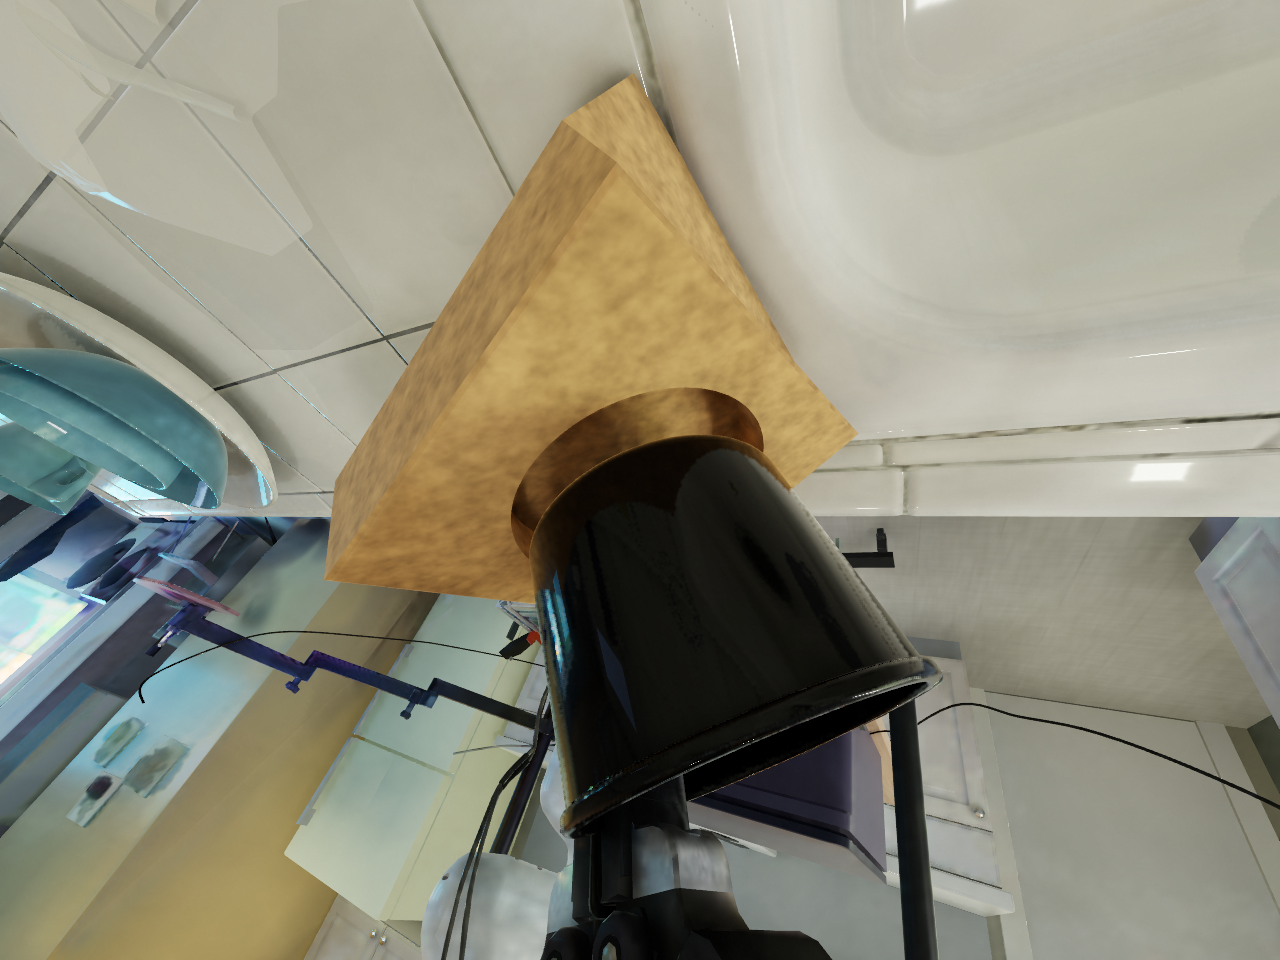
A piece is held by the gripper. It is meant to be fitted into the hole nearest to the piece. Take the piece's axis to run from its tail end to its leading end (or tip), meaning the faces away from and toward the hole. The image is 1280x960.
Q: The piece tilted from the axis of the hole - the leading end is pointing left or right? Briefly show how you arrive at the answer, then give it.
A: Leading end at x=654, y=521
50 mm back along its center line: x=732, y=705
If it were straight, that would be at x=742, y=700
The difference has a component of 11.8 px left
At about 4.74 px/mm, that's 11.8 / 4.74 = 2.5 mm
Its tail end leans asin(2.5 / 50) = 3° that way, so its leading end points right
Final answer: right
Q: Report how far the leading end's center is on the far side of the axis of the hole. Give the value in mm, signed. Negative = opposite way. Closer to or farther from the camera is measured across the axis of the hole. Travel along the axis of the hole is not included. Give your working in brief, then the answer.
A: Leading end at x=654, y=521, hole at x=646, y=499
Gap along the axis ≈ 8.0 mm
Pushed straight in, it lands at x=644, y=500
Its miss has a component of 0.1 px farther from the camera
Scale that way ≈ 2.02 px/mm
Offset = 0.1 / 2.02 = 0.0 mm
Final answer: 0.0
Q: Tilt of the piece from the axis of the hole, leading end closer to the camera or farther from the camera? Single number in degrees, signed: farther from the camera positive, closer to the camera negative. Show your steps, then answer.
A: If it were straight, the piece would be seen about 57° from end-on
It's seen about 58° from end-on
Its tail end leans 58 - 57 = 1° farther from the camera, so its leading end points closer to the camera
Final answer: -1
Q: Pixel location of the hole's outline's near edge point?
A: x=601, y=408
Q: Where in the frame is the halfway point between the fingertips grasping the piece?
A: x=629, y=720
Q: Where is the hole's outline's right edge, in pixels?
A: x=763, y=441
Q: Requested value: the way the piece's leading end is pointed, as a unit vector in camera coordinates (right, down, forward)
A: [-0.31, -0.72, 0.62]
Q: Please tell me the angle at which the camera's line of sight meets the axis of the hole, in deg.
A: 54
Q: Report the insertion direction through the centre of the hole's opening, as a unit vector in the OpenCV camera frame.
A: [-0.35, -0.70, 0.63]
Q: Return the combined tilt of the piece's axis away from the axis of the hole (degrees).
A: 3
